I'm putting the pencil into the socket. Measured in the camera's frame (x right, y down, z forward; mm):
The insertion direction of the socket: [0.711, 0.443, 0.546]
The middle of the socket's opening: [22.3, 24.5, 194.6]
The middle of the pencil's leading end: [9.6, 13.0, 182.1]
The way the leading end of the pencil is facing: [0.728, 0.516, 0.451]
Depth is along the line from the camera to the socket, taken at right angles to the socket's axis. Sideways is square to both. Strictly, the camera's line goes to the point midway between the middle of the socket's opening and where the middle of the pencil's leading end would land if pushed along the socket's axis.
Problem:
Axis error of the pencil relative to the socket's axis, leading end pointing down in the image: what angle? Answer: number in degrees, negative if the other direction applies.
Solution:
+3.3
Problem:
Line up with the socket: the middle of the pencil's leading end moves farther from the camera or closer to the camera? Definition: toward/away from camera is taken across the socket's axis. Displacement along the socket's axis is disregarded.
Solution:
Farther
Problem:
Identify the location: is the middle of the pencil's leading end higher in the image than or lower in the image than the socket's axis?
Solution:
Higher
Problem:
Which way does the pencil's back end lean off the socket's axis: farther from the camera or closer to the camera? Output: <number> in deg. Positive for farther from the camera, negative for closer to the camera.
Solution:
+6.1
